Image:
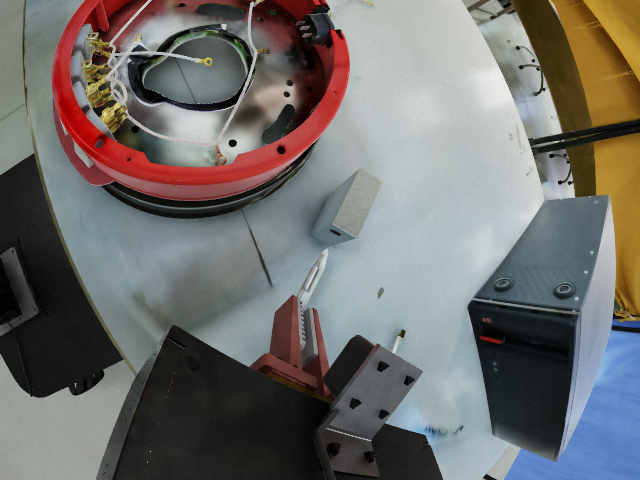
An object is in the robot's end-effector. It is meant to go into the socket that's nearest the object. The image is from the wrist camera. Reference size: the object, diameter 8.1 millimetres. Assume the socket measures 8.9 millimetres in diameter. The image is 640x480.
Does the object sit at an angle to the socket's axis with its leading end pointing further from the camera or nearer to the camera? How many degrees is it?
11° further
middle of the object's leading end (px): x=327, y=248
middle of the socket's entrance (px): x=335, y=232
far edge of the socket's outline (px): x=334, y=234
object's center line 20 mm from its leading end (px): x=315, y=273
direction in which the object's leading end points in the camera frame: [0.43, -0.81, 0.41]
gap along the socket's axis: 13.2 mm
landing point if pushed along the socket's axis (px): x=335, y=232
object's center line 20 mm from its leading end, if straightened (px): x=314, y=274
